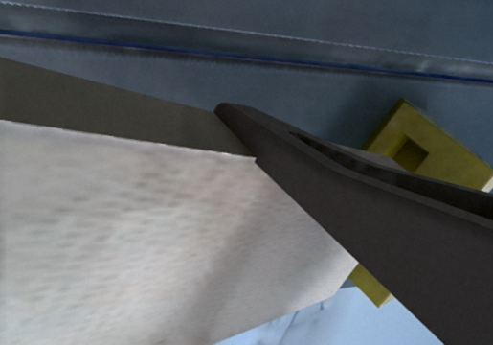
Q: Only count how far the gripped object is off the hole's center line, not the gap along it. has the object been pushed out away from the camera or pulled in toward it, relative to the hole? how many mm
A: pulled in toward the camera, 8.1 mm
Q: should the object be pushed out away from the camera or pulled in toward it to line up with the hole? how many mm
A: pushed out away from the camera, 8.1 mm
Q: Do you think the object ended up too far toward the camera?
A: Yes
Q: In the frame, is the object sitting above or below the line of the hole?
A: Below
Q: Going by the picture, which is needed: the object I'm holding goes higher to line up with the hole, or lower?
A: higher
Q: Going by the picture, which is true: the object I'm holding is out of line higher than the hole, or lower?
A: lower
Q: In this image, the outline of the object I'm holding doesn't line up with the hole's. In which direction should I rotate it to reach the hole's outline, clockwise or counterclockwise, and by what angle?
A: Clockwise, 2°.
